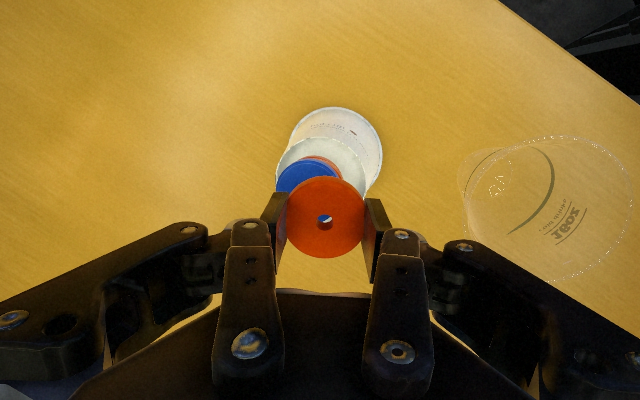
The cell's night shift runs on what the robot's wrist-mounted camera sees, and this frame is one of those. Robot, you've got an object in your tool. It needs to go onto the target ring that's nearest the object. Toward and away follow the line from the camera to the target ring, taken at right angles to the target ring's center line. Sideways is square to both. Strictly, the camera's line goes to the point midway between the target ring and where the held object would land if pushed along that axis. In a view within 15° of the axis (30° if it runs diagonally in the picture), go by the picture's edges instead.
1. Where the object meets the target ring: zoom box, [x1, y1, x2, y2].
[270, 90, 450, 270]
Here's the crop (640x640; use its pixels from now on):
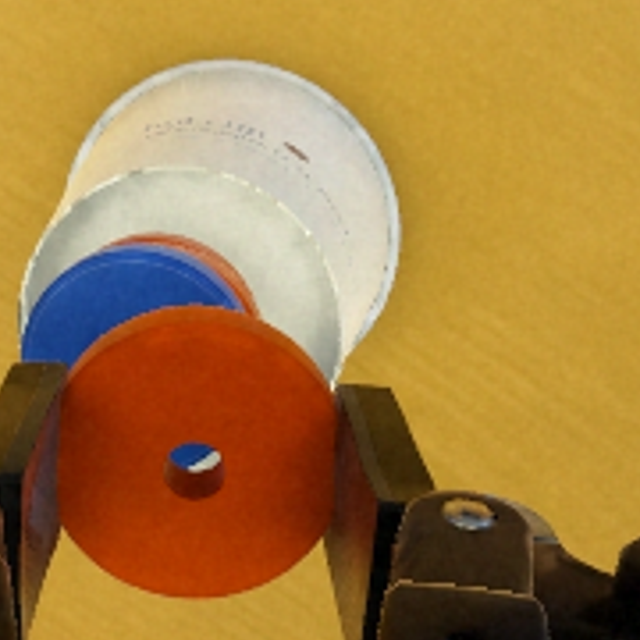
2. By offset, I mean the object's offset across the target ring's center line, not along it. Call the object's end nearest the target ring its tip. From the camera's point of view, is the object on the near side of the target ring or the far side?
The near side.
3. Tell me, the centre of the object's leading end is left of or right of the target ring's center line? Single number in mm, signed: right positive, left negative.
12.2
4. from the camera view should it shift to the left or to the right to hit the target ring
to the left
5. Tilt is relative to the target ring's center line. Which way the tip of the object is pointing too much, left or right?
It points too much to the left.
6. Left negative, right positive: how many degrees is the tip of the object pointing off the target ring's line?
-7.0°
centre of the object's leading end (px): (195, 439)
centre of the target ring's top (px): (133, 370)
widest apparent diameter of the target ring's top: 236 px
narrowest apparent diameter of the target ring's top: 220 px
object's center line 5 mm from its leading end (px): (195, 455)
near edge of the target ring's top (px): (182, 264)
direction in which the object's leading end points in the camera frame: [0.03, -0.36, 0.93]
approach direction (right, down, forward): [0.13, -0.28, 0.95]
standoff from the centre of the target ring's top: 33.9 mm
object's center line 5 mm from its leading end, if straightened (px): (191, 452)
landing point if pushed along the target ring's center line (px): (219, 369)
